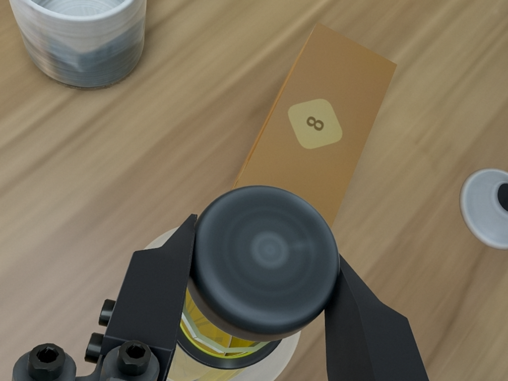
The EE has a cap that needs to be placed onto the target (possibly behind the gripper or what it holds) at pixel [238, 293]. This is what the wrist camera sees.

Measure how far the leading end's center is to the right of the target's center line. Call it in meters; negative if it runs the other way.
0.0019
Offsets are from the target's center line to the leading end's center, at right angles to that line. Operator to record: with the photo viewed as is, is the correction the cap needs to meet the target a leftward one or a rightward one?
Leftward
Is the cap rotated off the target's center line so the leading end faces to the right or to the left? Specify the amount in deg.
1° left
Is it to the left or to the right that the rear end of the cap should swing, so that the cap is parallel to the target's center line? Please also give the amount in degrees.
1° left
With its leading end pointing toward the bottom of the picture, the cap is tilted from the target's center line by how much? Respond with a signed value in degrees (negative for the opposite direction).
10
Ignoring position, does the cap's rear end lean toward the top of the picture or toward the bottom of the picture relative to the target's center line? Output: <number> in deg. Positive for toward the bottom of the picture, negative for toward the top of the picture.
-10
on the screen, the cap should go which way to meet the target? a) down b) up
a
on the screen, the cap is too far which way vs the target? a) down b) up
b
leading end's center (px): (257,266)
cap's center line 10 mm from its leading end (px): (266,254)
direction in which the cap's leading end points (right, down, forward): [-0.23, 0.44, 0.87]
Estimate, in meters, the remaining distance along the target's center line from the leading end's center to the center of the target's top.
Can't tell exactly when looking along the axis: probably 0.0130 to 0.0300 m. A side view would settle it.
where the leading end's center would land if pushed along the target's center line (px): (244,275)
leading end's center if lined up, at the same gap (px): (250,286)
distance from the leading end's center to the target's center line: 0.0057 m
